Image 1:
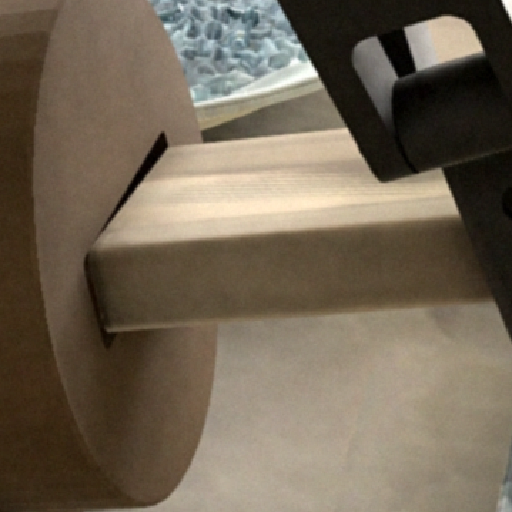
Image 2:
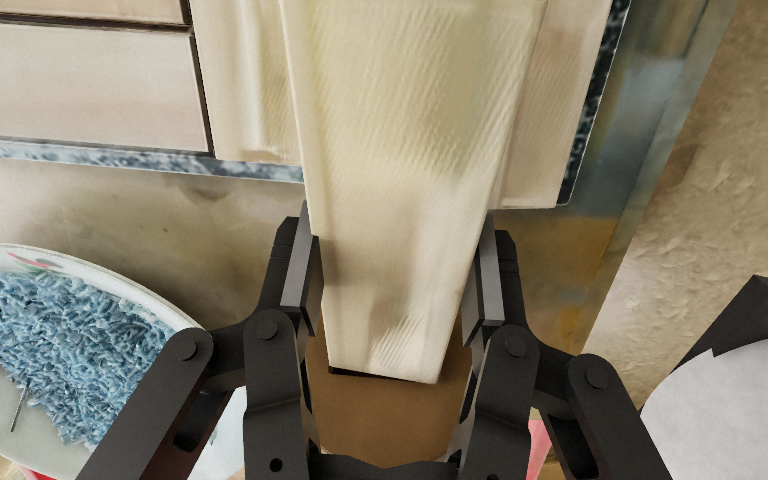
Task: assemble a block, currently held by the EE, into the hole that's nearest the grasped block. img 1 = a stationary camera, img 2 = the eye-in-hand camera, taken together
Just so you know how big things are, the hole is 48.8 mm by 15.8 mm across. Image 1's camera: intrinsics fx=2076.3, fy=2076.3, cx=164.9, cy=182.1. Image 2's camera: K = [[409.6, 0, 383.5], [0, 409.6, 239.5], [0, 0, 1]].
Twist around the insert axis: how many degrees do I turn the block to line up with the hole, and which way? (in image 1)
5°, counterclockwise

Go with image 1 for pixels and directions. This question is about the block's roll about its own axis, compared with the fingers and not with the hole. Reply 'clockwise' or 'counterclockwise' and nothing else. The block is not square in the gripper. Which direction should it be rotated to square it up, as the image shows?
counterclockwise
